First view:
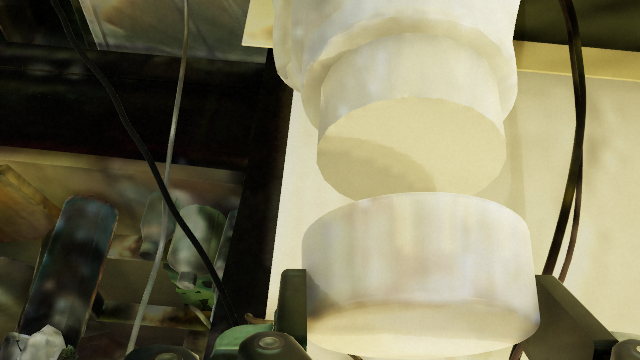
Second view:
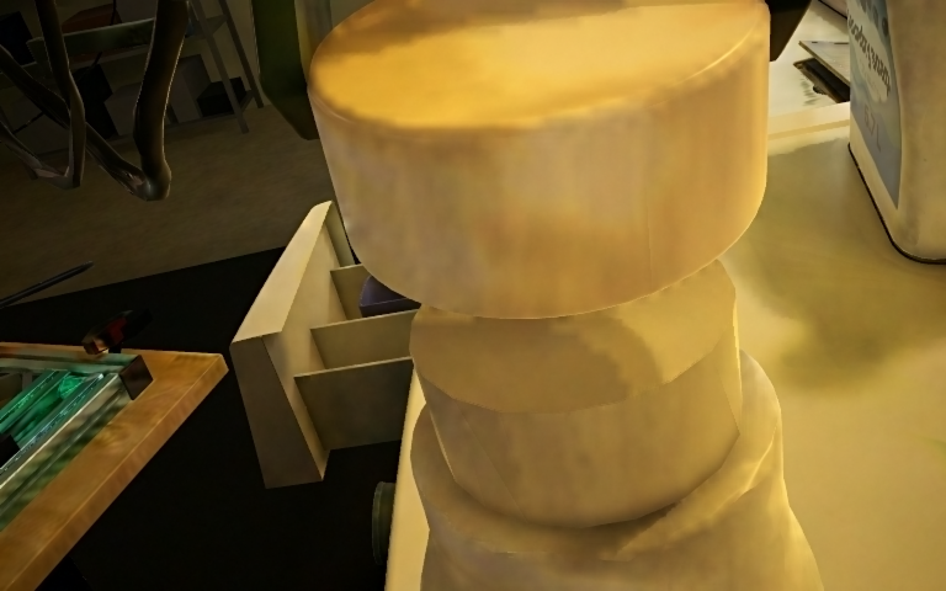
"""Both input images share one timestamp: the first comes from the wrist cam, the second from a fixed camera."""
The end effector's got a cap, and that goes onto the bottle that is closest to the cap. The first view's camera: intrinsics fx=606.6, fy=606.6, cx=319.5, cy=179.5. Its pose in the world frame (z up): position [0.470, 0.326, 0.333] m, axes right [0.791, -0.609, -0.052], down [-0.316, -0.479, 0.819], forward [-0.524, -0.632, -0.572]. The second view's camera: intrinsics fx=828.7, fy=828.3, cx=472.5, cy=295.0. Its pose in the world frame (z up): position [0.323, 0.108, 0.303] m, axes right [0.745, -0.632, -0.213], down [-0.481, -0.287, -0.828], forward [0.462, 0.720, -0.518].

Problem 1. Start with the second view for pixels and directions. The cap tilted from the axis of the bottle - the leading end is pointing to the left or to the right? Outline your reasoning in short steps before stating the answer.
Leading end at (549, 190)
20 mm back along its center line: (532, 66)
If it were straight, that would be at (525, 61)
The difference has a component of 6.2 px to the right
At about 7.34 px/mm, that's 6.2 / 7.34 = 0.8 mm
Its rear end leans asin(0.8 / 20) = 2° that way, so its leading end points to the left
Final answer: left
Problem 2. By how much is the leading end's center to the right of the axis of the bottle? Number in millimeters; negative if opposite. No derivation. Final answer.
+0.7
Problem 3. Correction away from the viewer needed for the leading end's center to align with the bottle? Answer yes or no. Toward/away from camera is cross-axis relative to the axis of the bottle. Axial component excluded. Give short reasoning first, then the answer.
The second view: leading end at (549, 190), bottle at (566, 304)
The first view: leading end at (412, 239), bottle at (409, 161)
Let g be the gap along the axis, d the offset away from the second view's camera, and s the offset to the right in the second view
s ≈ 0.7 mm
In the second view it looks 17.4 mm out along the axis: 0.84 g + 0.55 d = 17.4
In the first view it looks 21.9 mm out along the axis: 0.8 g - 0.59 d + 0.11 s = 21.9
Solving: g = 23.8 mm, d = -4.7 mm
Final answer: yes
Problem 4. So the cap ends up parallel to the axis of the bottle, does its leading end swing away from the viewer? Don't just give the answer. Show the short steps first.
If it were straight, the cap would be seen about 65° from end-on
It's seen about 58° from end-on
Its rear end leans 65 - 58 = 7° toward the viewer, so its leading end points away from the viewer
Final answer: no
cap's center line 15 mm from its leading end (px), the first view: (415, 291)
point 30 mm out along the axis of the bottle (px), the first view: (413, 251)
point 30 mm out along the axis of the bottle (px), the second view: (535, 142)
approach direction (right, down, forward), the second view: [0.21, 0.83, 0.52]
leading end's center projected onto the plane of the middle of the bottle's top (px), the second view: (573, 318)
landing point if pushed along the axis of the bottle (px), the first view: (409, 170)
